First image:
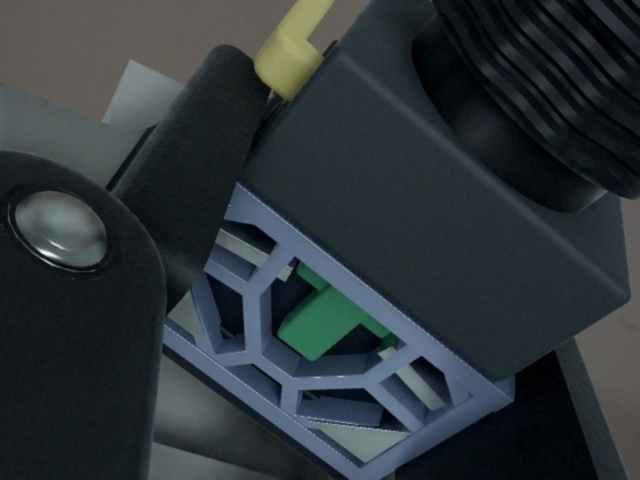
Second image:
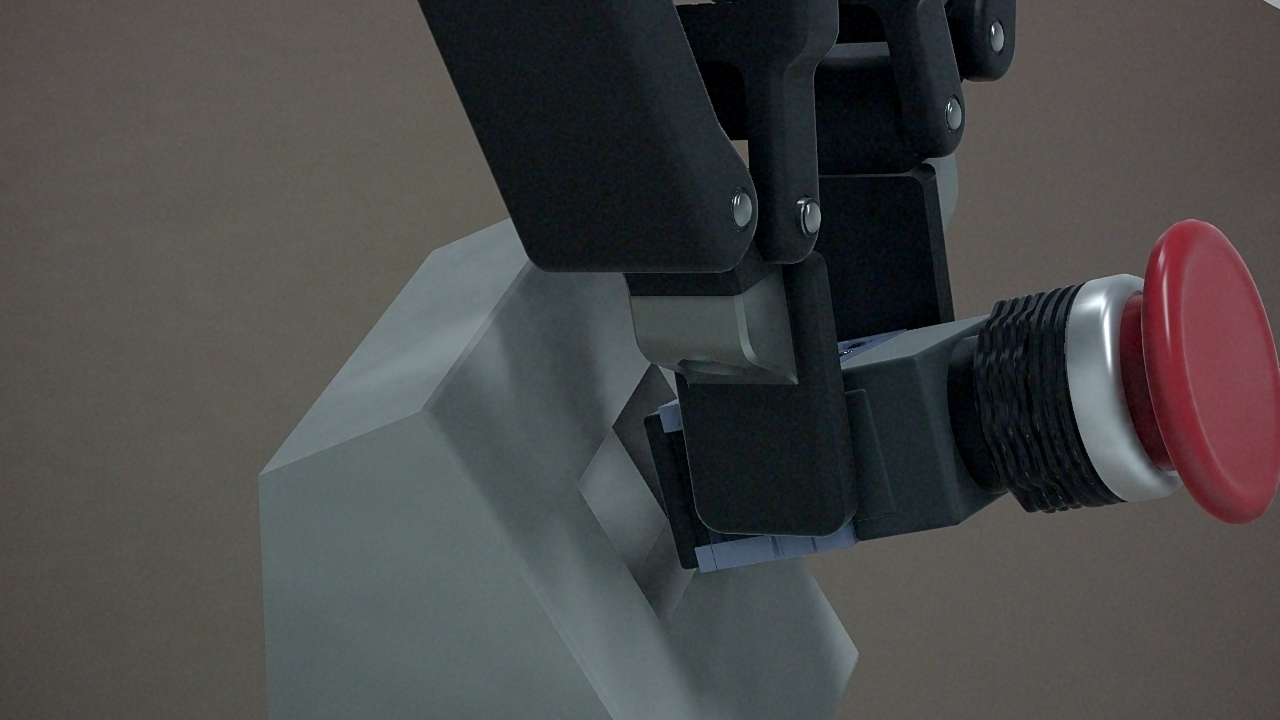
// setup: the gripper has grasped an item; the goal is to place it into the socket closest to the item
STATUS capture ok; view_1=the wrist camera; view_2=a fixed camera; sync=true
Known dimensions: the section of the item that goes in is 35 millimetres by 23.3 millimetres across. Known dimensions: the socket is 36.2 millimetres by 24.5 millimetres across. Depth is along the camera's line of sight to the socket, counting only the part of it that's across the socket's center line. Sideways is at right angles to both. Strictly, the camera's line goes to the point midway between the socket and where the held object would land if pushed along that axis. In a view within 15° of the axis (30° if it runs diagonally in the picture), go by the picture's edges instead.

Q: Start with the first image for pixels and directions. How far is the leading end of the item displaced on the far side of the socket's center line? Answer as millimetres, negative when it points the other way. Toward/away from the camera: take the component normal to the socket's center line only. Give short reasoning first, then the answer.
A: The first image: leading end at (261, 341), socket at (230, 370)
The second image: leading end at (716, 465), socket at (659, 490)
Let g be the gap along the axis, d the offset away from the first image's camera, and s the offset downward in the first image
s ≈ 0.0 mm
In the first image it looks 5.0 mm out along the axis: 0.54 g + 0.84 d = 5.0
In the second image it looks 8.7 mm out along the axis: 0.88 g - 0.09 d - 0.47 s = 8.7
Solving: g = 9.8 mm, d = -0.4 mm
=> -0.4

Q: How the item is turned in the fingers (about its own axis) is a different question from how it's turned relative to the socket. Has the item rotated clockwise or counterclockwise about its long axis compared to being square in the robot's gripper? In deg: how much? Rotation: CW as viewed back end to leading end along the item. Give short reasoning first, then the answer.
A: Across its leading end, its midline runs from (146, 254) to (370, 423)
Square in the fingers, that would run from (138, 266) to (373, 410)
So it's rolled about 7° clockwise
=> clockwise, 7°

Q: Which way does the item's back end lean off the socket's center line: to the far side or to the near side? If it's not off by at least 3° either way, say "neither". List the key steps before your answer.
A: If it were straight, the item would be seen about 36° from end-on
It's seen about 45° from end-on
Its back end leans 45 - 36 = 9° to the far side, so its leading end points to the near side
=> far side

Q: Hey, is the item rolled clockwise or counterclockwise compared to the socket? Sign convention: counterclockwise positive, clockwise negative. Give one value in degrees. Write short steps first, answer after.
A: Across its leading end, its midline runs from (146, 254) to (370, 423)
Matched to the socket, that would run from (129, 287) to (374, 388)
So it's rolled about 18° clockwise
=> -18
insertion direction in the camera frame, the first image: [-0.50, 0.50, 0.71]
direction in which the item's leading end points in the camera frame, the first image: [-0.57, 0.57, 0.59]
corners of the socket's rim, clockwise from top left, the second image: (653, 358), (735, 494), (664, 628), (576, 485)
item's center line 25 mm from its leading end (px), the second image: (875, 436)
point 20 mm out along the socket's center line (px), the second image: (777, 446)
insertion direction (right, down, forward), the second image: [-0.82, 0.32, 0.47]
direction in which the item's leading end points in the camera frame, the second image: [-0.85, 0.18, 0.49]
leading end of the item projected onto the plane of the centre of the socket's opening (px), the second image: (658, 487)
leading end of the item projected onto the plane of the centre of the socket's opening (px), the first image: (228, 372)

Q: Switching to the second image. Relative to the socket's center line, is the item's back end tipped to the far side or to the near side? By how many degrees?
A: near side, 1°
